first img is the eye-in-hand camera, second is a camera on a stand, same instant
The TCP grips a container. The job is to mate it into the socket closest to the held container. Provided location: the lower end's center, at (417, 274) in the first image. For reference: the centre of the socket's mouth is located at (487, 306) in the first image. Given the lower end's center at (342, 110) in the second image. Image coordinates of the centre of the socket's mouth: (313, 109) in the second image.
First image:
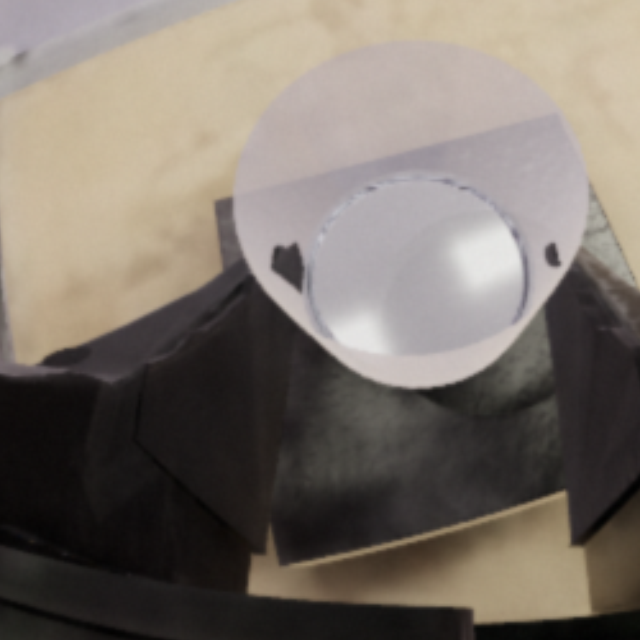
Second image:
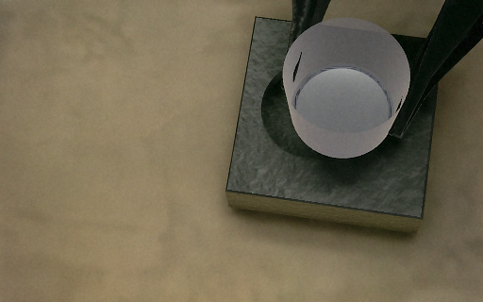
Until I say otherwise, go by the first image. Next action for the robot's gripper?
Swing the container's rear end 3° away from the camera, pivoting on its lower end. Shift the container 16.6 mm right and 0.9 mm toward the camera. Then push it straight in.
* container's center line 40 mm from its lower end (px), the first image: (410, 193)
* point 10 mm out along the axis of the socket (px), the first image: (489, 292)
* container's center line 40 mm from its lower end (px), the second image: (345, 79)
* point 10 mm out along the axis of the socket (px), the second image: (313, 102)
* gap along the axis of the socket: 18.8 mm
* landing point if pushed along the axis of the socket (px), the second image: (340, 122)
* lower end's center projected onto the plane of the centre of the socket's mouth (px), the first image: (421, 304)
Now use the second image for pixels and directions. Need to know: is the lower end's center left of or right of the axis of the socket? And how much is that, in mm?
right, 15.3 mm
